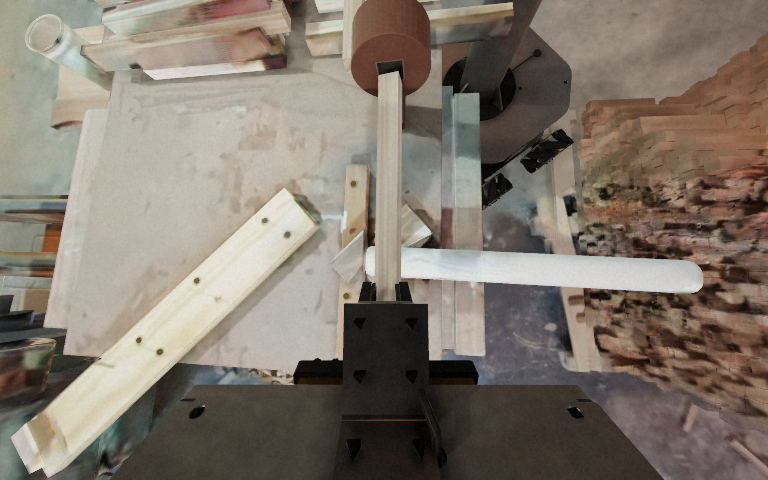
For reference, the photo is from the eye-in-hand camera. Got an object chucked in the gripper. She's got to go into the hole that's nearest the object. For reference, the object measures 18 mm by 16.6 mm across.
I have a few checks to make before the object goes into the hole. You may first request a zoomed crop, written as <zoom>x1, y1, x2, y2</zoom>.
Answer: <zoom>330, 30, 450, 150</zoom>
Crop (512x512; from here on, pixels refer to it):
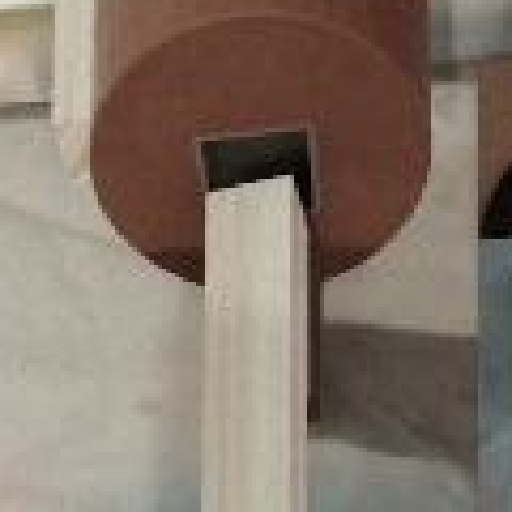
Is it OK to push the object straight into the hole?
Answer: Not yet. Roll the object 7 degrees clockwise, as seen from its tail end. Then slide it straight in.
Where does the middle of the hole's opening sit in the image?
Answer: [258, 176]
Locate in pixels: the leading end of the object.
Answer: [259, 213]
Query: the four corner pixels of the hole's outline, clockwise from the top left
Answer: [198, 141], [307, 129], [314, 208], [215, 219]
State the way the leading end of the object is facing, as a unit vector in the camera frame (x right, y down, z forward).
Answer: [0.02, -0.99, 0.12]
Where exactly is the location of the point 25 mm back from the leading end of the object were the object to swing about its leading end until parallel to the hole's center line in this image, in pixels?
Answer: [258, 324]
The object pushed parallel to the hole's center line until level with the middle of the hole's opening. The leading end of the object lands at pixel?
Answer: [259, 177]
